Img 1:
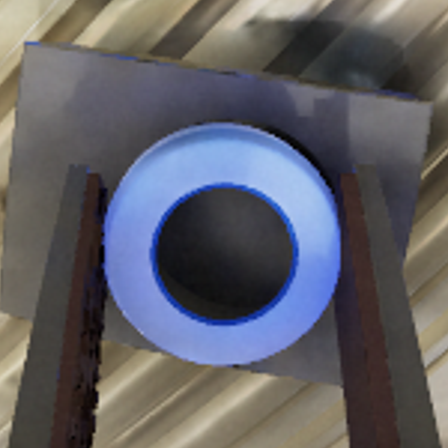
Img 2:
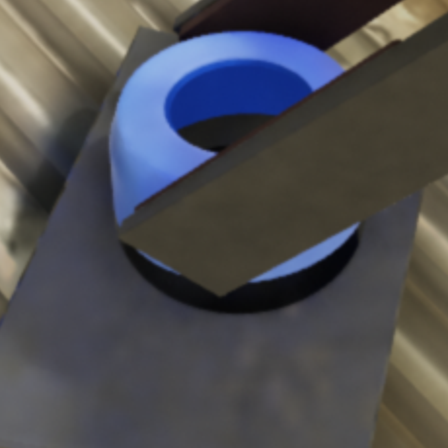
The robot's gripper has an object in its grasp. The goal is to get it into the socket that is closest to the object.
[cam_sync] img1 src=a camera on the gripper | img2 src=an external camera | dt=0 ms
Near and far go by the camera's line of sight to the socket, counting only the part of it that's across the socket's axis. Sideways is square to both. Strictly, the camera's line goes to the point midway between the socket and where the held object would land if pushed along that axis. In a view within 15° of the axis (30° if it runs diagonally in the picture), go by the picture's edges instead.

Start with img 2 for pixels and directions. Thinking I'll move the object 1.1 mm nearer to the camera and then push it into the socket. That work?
Not yet. That move goes the wrong way. Swing the object's rear end 5° to the right and 11° nearer to the camera, pivoting on its leading end. Shift the object 1.1 mm further from the camera. Then guide it straight in.

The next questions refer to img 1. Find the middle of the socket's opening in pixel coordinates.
(231, 227)

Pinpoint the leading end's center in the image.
(220, 235)

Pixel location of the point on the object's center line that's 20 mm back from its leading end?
(224, 255)

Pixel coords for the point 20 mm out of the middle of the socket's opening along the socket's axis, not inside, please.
(216, 254)

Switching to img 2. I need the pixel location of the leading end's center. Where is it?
(245, 188)

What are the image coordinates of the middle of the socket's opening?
(245, 204)

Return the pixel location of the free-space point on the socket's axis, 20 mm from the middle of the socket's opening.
(250, 144)

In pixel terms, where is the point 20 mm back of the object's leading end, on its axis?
(242, 108)

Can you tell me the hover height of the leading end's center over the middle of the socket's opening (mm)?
7.3 mm

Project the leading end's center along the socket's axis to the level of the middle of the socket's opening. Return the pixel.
(244, 209)

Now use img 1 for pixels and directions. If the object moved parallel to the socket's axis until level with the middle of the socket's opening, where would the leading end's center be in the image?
(226, 226)
